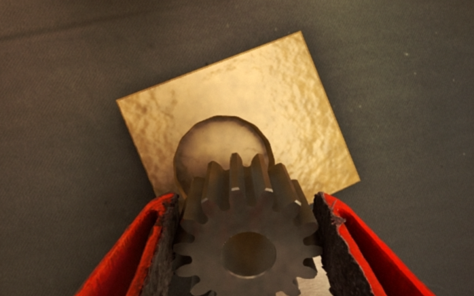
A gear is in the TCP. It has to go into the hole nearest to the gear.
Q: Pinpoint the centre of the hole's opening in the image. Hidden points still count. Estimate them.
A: [225, 166]
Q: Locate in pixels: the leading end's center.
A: [244, 206]
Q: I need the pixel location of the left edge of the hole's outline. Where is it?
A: [172, 166]
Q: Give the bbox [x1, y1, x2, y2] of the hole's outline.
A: [173, 115, 274, 217]
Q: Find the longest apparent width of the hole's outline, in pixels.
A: 102 px
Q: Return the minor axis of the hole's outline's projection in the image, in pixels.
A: 101 px
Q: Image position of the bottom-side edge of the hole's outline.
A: [225, 217]
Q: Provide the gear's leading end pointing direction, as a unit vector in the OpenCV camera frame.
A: [-0.02, -0.30, 0.95]
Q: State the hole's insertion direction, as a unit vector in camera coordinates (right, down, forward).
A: [-0.13, 0.02, 0.99]
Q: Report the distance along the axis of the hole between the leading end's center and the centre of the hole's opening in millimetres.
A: Unclear when looking along the axis: about 14 to 28 mm. A side view would help.
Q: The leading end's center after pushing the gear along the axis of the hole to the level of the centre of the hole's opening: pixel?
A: [236, 195]
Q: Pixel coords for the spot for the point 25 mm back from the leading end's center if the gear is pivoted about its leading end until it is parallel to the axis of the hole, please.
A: [258, 226]
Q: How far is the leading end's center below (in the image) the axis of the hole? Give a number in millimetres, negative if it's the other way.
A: 12.8
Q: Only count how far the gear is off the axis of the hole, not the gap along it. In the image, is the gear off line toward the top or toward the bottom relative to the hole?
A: Toward the bottom
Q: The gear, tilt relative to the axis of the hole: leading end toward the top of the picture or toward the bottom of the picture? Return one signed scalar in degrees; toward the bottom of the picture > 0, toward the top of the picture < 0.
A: -19
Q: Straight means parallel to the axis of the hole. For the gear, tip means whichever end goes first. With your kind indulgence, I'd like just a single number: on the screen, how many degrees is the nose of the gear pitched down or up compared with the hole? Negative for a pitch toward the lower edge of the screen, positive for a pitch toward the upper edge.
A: +19°
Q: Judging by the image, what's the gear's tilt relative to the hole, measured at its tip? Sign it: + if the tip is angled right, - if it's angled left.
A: 6°
